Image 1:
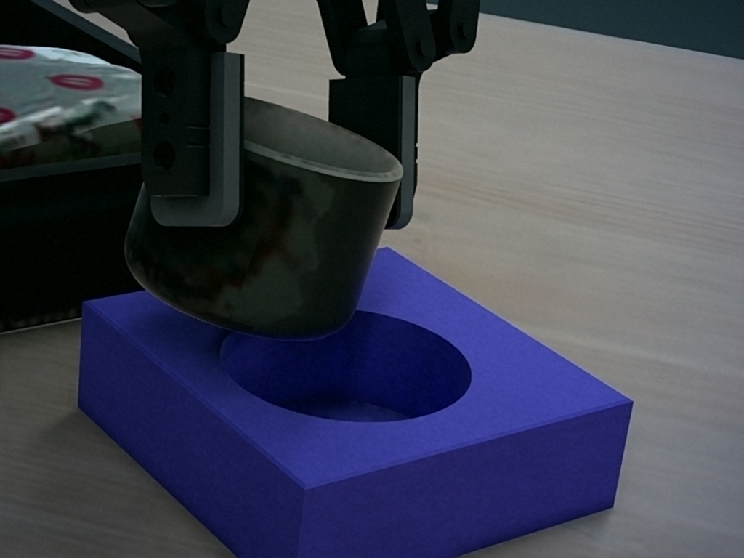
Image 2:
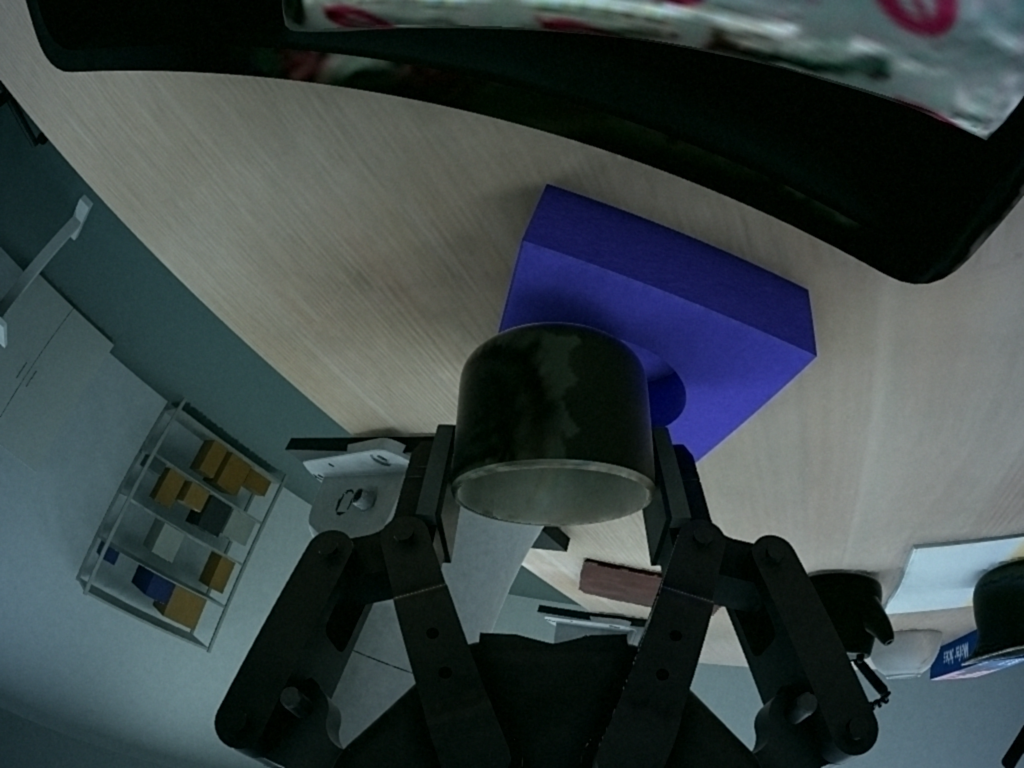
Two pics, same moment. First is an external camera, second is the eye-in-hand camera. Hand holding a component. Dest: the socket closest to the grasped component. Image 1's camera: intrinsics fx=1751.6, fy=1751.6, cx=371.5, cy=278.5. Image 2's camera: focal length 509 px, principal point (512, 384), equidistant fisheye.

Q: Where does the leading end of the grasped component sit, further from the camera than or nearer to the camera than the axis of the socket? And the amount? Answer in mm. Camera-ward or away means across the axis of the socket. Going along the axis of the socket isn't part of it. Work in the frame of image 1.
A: Further, 4 mm
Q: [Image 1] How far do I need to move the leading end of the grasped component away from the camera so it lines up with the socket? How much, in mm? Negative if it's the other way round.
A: -4
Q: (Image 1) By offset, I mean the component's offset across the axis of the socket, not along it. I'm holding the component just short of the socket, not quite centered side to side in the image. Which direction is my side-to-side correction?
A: Rightward.
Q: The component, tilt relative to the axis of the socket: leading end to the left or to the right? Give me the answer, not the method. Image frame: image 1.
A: Left
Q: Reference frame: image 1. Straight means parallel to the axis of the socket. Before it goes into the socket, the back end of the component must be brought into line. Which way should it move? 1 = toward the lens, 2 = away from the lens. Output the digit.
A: 1
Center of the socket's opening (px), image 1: (346, 361)
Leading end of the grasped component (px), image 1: (232, 300)
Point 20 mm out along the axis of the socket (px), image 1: (355, 286)
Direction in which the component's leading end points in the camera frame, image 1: [-0.31, 0.91, 0.26]
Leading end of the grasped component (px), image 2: (553, 367)
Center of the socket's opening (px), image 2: (602, 390)
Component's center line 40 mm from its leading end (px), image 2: (552, 488)
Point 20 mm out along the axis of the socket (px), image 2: (592, 437)
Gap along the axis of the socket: 12 mm
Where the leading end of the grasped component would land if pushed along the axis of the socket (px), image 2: (561, 340)
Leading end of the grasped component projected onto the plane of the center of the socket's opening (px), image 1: (228, 343)
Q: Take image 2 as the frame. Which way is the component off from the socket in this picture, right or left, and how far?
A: Left, 18 mm
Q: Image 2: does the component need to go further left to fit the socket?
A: no
